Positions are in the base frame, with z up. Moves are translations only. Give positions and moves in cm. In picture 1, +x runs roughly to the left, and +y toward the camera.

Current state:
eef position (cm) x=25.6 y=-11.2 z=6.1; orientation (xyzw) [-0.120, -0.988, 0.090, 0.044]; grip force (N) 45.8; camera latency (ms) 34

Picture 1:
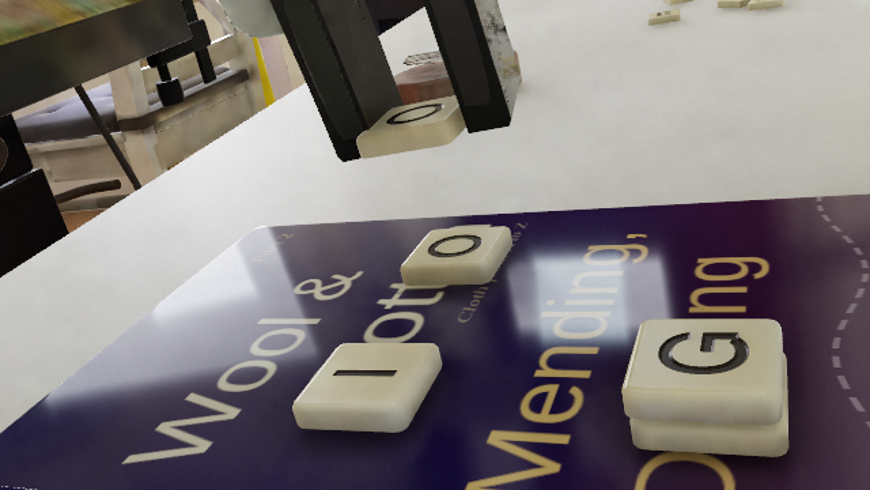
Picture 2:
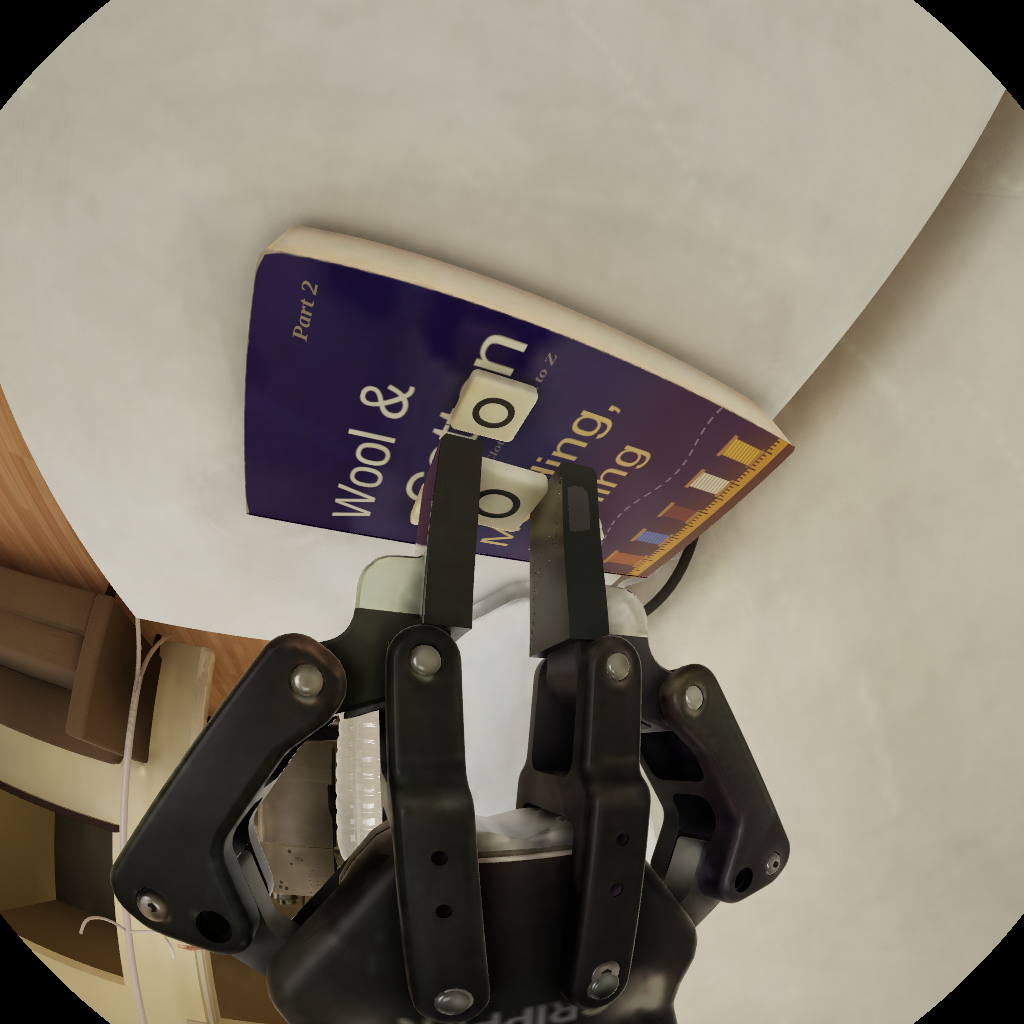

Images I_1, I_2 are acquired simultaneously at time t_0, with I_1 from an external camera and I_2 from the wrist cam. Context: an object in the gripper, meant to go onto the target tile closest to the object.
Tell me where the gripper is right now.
x=25.6 y=-11.2 z=6.1
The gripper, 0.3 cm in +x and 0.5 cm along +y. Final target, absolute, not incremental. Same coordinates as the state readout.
x=25.9 y=-10.7 z=6.1
